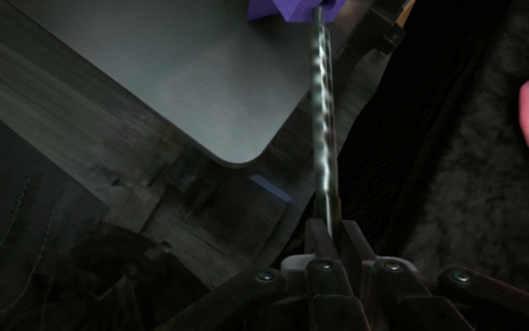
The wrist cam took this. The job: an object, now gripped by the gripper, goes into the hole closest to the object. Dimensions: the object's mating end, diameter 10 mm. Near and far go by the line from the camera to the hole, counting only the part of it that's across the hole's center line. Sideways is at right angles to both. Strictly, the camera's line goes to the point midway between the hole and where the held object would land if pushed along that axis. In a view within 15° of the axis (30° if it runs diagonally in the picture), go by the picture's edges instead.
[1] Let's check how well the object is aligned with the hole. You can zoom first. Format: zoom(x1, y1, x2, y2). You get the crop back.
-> zoom(270, 0, 400, 130)
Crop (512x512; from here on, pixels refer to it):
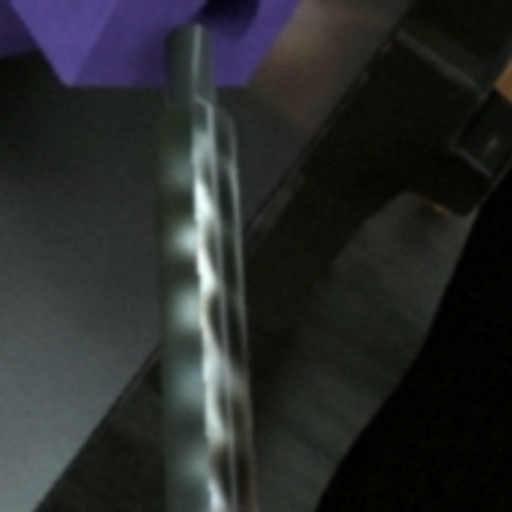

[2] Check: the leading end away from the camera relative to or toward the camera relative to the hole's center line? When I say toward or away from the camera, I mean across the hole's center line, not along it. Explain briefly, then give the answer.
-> Leading end at [187, 39], hole at [219, 24]
Gap along the axis ≈ 3.0 mm
Pushed straight in, it lands at [175, 23]
Its miss has a component of 28.9 px toward the camera
Scale that way ≈ 4.46 px/mm
Offset = 28.9 / 4.46 = 6.5 mm
So: toward

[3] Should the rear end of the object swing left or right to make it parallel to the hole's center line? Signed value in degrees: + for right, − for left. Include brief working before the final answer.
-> Leading end at [187, 39]
50 mm back along its center line: [205, 404]
If it were straight, that would be at [402, 344]
The difference has a component of 192.6 px left
At about 8.92 px/mm, that's 192.6 / 8.92 = 21.6 mm
Its rear end leans asin(21.6 / 50) = 26° that way, so its leading end points right
So: +26
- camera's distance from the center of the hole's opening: 22.5 cm
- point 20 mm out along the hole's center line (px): [299, 136]
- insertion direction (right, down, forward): [-0.45, -0.83, 0.34]
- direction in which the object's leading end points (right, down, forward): [0.00, -0.96, 0.29]
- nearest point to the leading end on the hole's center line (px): [231, 40]
